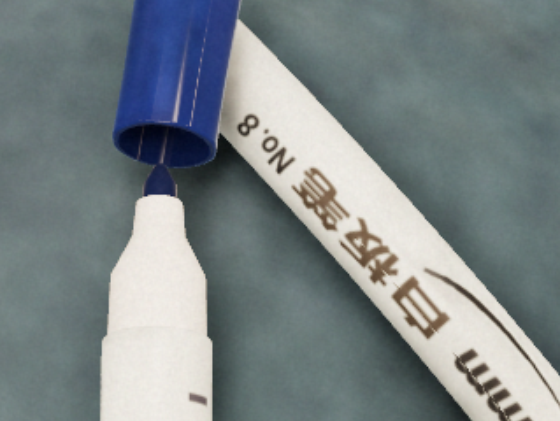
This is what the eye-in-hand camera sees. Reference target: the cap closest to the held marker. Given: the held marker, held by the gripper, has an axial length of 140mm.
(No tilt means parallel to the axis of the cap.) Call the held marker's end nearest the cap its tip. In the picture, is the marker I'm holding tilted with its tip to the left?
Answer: Yes
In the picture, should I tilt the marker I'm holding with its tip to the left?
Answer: No
